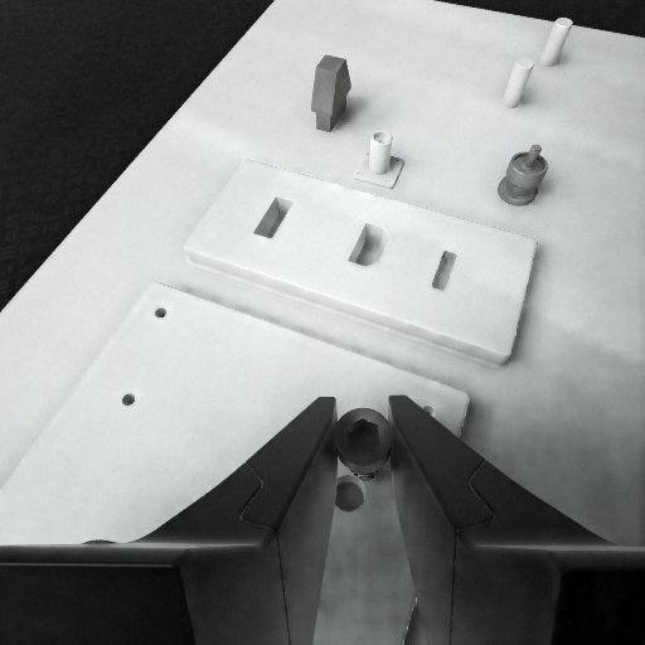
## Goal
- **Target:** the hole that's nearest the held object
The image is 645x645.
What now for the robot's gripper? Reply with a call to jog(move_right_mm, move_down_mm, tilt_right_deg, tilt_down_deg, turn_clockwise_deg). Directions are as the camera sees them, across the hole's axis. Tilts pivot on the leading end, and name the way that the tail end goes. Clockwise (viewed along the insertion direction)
jog(-4.5, 6.8, 4, 0, 0)
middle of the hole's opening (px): (348, 492)
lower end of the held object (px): (364, 465)
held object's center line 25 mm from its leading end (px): (363, 439)
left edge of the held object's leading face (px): (349, 465)
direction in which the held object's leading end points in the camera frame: [0.09, 0.50, 0.86]

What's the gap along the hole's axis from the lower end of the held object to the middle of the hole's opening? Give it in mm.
Hard to tell when looking along the axis: roughly 0 to 4 mm. A side view would settle it.
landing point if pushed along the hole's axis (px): (364, 466)
